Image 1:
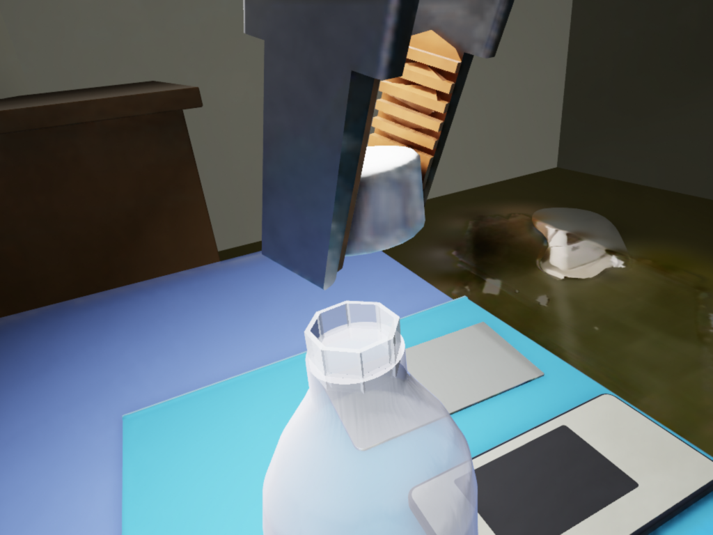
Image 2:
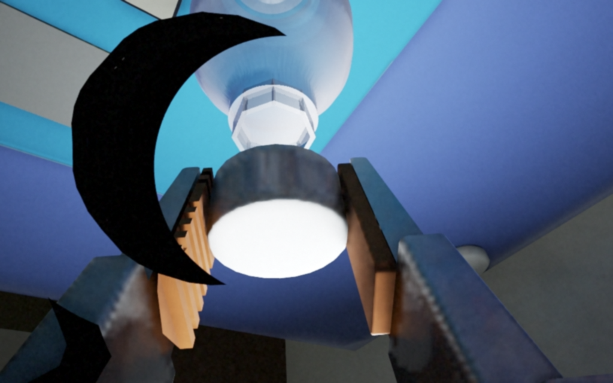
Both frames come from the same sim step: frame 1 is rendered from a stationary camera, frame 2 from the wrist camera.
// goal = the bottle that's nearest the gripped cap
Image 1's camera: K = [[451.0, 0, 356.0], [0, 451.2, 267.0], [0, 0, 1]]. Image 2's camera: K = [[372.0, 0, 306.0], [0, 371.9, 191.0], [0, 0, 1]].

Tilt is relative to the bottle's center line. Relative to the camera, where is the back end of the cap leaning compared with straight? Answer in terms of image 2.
Away from the camera

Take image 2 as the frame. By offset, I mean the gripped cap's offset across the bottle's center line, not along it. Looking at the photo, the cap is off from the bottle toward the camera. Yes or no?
Yes
